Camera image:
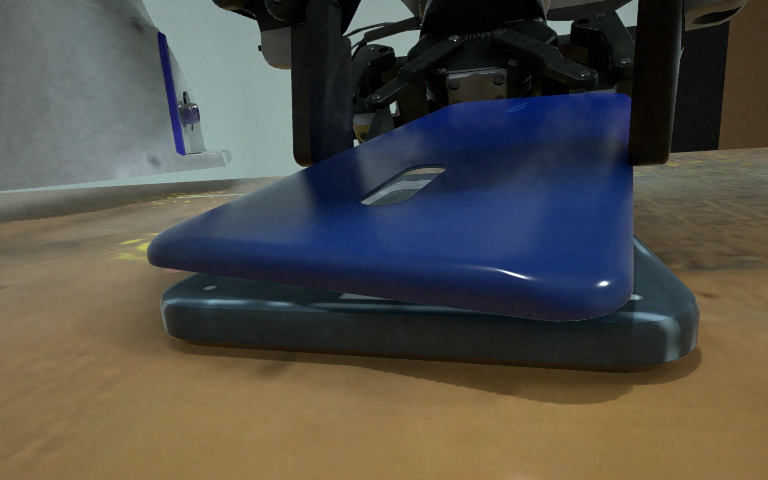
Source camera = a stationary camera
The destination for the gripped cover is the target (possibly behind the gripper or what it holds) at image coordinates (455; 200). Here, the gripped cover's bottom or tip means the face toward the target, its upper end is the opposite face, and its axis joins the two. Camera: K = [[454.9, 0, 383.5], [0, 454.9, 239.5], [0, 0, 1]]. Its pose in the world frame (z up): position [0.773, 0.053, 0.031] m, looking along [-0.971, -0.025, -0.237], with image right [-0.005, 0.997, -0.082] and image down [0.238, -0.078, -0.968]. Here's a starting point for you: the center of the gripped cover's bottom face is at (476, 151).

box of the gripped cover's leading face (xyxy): [125, 101, 633, 334]
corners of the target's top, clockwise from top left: (123, 303), (396, 174), (568, 165), (737, 325)
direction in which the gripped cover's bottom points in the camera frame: [0.12, 0.92, 0.37]
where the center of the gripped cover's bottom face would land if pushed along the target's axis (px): (478, 200)
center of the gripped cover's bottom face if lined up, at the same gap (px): (452, 152)
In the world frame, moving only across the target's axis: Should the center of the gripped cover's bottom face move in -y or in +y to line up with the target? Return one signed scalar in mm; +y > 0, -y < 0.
-6
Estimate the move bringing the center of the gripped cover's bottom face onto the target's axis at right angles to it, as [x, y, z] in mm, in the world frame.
[-4.2, -6.2, 0.0]
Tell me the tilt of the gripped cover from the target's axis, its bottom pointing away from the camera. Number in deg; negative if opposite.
8.3
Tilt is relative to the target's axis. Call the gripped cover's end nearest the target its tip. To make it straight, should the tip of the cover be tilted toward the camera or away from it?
The tip should be tilted 8.3° toward the camera.
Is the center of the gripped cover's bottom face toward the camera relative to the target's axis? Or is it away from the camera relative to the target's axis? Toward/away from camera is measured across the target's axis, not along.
toward
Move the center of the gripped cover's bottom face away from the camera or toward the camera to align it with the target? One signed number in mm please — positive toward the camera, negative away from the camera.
-3
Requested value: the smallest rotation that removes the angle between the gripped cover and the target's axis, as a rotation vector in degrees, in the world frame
[-2, -8, 0]
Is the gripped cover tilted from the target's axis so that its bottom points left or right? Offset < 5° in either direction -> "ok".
ok
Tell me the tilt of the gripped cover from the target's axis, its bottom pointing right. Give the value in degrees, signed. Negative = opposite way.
0.9
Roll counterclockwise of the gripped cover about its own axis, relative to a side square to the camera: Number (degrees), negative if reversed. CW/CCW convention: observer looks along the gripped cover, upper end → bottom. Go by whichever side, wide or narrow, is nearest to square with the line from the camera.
-16.4
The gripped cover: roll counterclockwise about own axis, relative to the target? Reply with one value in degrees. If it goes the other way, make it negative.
-11.4
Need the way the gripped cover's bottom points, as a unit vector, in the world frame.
[-0.14, 0.04, -0.99]
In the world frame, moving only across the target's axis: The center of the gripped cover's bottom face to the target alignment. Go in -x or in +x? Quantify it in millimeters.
-x, 4 mm
